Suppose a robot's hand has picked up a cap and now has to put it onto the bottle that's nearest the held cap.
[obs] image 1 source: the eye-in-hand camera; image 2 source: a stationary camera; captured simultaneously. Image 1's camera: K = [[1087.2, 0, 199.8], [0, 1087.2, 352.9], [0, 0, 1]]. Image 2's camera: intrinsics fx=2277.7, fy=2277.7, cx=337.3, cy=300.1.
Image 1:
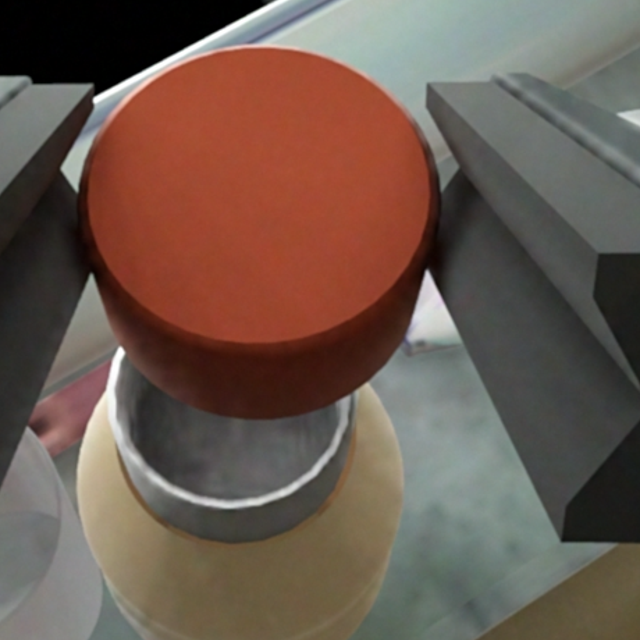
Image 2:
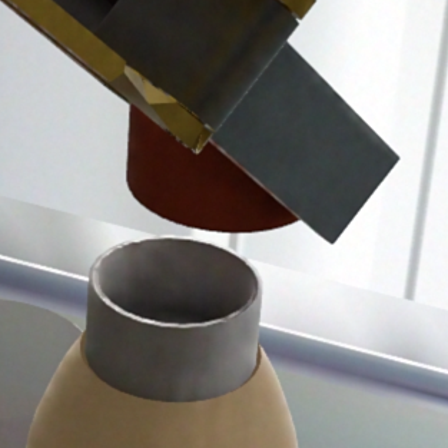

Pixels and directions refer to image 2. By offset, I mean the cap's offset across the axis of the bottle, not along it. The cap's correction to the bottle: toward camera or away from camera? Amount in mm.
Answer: Toward camera, 1.8 mm.
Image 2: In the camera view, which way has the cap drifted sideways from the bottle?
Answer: To the right
